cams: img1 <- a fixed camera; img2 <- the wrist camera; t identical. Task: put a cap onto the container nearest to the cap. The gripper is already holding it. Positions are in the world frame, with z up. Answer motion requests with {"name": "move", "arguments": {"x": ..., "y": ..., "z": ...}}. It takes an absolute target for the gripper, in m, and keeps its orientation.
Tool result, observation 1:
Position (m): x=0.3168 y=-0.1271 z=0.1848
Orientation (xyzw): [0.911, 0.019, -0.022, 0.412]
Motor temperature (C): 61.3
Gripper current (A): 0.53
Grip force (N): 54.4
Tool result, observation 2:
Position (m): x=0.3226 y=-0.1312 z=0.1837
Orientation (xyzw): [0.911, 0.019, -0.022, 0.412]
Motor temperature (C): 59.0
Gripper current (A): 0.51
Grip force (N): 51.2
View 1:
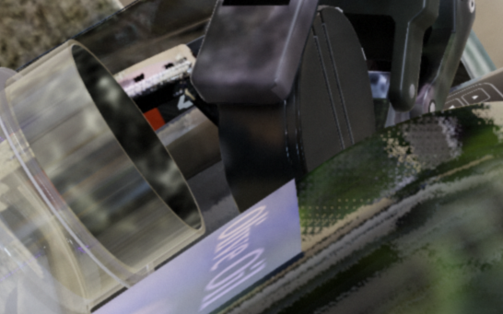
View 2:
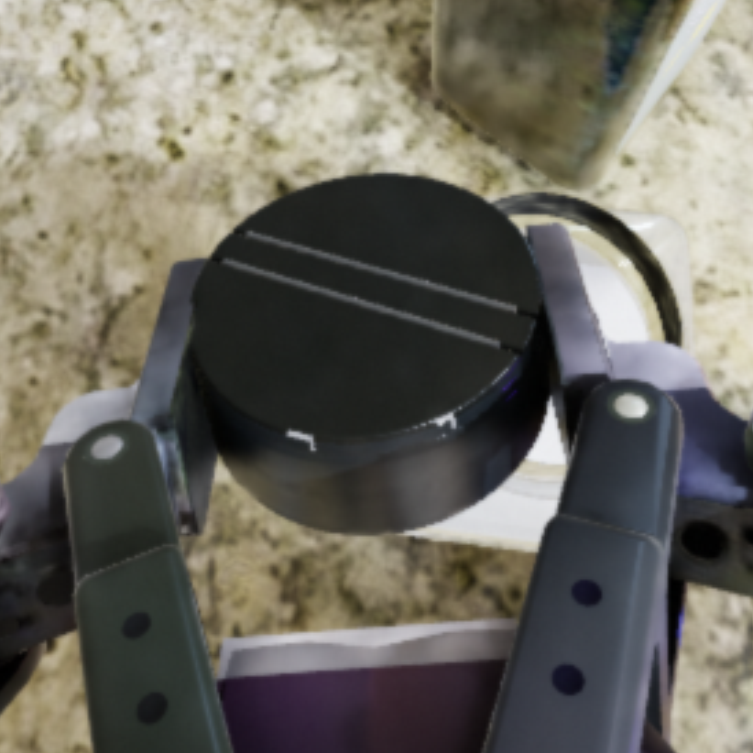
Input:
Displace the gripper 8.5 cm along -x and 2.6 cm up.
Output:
{"name": "move", "arguments": {"x": 0.2376, "y": -0.1312, "z": 0.2097}}
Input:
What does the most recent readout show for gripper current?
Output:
0.51 A
